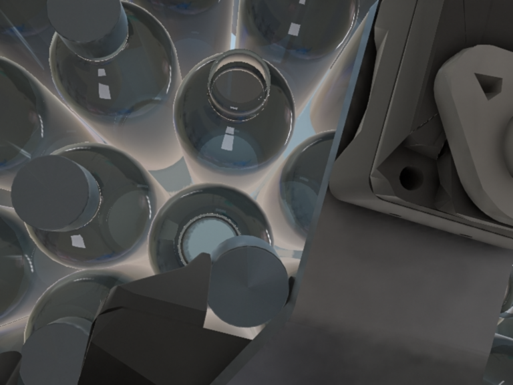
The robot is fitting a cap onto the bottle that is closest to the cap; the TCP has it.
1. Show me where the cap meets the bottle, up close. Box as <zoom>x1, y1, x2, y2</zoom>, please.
<zoom>70, 145, 310, 385</zoom>
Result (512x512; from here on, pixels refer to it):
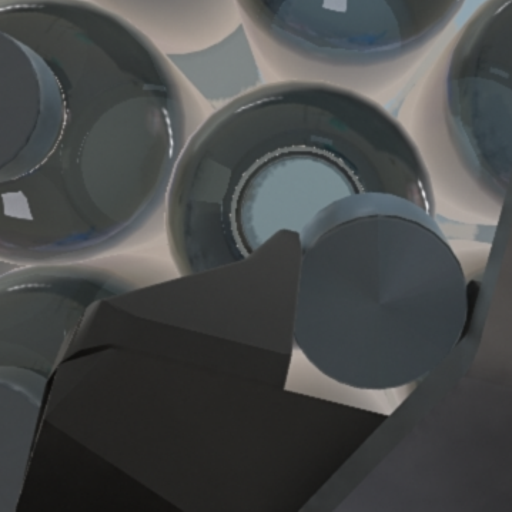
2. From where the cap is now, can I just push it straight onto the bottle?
Not yet. Swing the cap's back end 13° toward the top of the picture, pivoting on its leading end. Shift the cap 12.4 mm to the left and 9.9 mm toward the top of the picture. Then guide it straight on.
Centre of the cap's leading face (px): (371, 273)
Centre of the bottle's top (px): (298, 214)
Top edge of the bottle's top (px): (299, 145)
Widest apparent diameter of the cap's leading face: 166 px
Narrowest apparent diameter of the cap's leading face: 158 px
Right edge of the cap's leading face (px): (453, 272)
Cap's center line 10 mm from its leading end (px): (375, 291)
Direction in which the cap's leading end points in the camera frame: [-0.10, -0.13, 0.99]
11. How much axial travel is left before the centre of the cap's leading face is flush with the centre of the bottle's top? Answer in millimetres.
Hard to tell from nearly end-on: roughly 0 to 18 mm. A side view would help.
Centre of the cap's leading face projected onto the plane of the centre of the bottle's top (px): (367, 270)
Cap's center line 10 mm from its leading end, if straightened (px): (374, 276)
